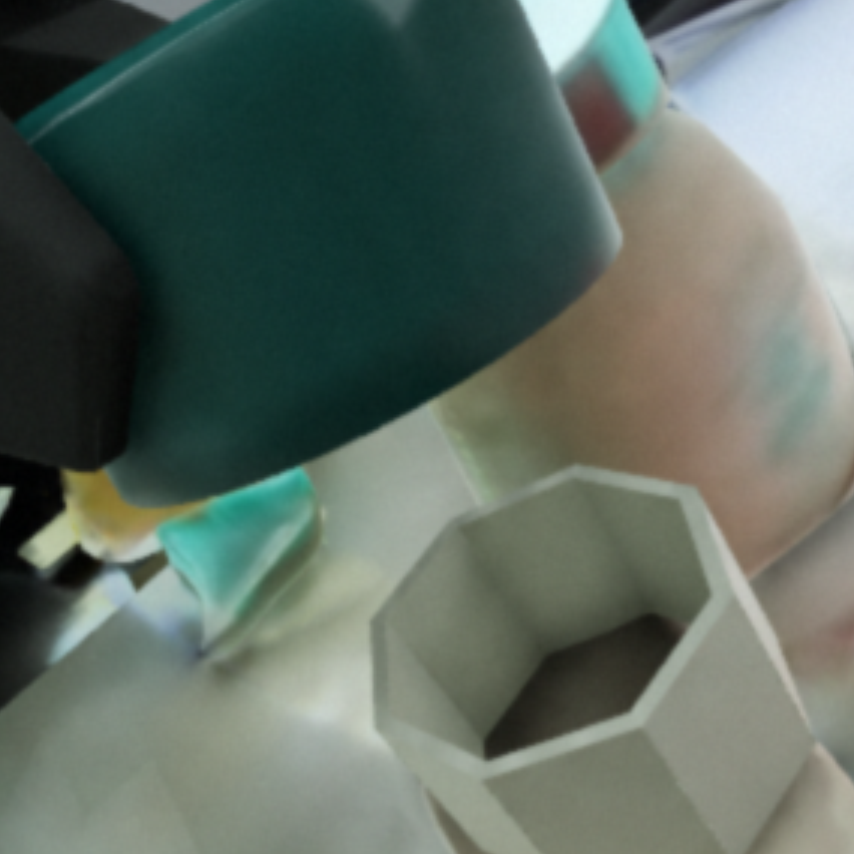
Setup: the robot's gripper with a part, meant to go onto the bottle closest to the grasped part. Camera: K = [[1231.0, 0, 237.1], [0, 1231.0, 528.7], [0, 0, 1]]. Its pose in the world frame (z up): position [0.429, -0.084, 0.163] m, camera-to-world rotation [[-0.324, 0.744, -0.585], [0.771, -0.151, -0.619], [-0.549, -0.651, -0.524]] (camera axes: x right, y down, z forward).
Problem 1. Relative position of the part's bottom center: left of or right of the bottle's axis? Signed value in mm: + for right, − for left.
-0.2
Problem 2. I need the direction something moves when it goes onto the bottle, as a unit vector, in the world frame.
[0.00, 0.00, -1.00]
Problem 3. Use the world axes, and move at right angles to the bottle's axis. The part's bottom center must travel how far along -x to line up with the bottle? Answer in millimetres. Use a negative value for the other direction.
0.0
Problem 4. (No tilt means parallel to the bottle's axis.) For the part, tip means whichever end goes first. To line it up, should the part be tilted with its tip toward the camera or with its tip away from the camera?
Tilt it 17° with its tip away from the camera.
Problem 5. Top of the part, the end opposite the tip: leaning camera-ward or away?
Away
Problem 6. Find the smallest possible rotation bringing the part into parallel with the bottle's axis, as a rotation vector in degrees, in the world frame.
[-4, 17, 0]
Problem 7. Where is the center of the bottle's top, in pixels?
(532,607)
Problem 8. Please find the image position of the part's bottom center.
(357,357)
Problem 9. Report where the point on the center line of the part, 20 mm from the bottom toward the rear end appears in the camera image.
(206,69)
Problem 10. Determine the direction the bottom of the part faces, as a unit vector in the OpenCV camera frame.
[0.48, 0.83, 0.28]
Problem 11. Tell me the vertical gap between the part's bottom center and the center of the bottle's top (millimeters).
26.3 mm
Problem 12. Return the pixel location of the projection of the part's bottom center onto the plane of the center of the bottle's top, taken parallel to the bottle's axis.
(529,607)
